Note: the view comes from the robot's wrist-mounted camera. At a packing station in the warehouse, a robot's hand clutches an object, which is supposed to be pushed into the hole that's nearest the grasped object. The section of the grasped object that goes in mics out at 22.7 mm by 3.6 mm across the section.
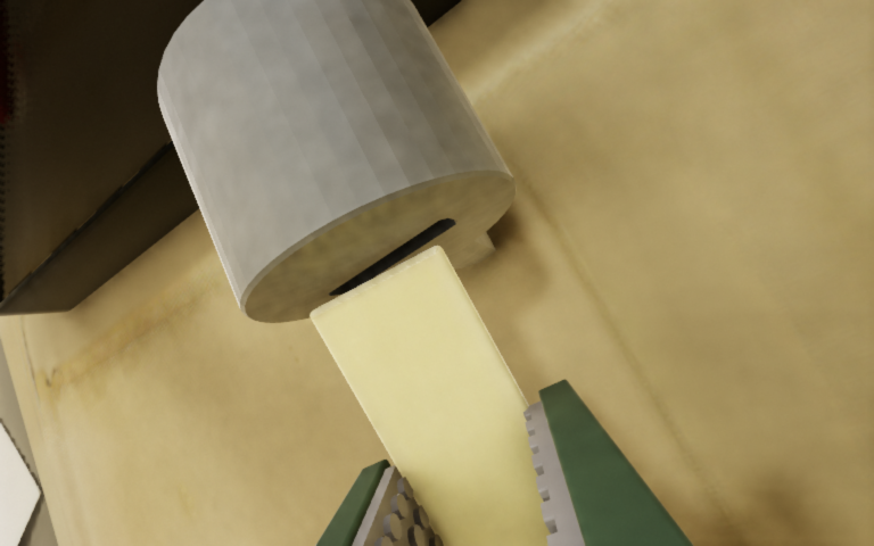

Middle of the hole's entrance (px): (390, 259)
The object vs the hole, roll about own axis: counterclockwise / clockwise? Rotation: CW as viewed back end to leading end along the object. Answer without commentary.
Clockwise
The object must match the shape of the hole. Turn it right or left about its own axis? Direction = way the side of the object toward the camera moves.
Left
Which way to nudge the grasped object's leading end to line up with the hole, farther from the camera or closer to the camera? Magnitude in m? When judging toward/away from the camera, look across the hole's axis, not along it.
Farther, 0.007 m
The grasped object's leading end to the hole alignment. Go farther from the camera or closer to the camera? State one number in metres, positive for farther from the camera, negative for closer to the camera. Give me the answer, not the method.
0.007
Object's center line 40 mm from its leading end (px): (497, 499)
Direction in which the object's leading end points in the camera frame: [-0.48, -0.88, -0.08]
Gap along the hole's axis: 0.003 m
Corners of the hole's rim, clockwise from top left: (324, 296), (443, 217), (460, 221), (349, 293)
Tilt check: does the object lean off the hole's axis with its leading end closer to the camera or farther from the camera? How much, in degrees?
Closer, 15 degrees
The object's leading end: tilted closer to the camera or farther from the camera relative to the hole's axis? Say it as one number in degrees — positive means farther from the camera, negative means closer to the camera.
-15
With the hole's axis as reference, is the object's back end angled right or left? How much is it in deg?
Right, 3 degrees
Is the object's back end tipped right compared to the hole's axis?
Yes
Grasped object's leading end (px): (372, 278)
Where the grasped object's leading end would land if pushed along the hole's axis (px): (363, 258)
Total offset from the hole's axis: 0.008 m
